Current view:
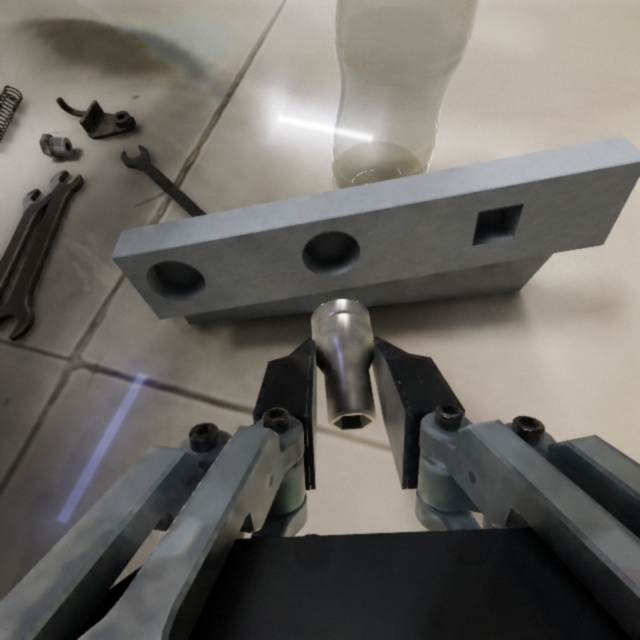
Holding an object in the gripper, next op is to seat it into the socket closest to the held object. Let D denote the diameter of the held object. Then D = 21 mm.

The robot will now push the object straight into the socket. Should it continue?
No. Shift the object 3.5 mm nearer to the camera. Then guide it straight in.

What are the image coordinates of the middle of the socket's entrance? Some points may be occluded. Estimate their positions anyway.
(331, 254)

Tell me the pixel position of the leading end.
(339, 314)

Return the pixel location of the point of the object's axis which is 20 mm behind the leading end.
(345, 360)

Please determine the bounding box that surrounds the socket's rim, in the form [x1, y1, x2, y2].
[302, 231, 360, 276]

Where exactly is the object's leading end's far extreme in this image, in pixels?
(341, 329)

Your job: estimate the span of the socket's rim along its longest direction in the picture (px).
59 px

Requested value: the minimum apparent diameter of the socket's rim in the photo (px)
45 px

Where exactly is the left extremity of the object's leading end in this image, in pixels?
(312, 317)

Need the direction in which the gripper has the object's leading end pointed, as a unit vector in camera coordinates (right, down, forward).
[-0.06, -0.79, 0.61]

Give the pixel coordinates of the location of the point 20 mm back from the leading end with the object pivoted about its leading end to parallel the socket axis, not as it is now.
(345, 359)

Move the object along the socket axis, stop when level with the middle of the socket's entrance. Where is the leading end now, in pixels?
(332, 261)
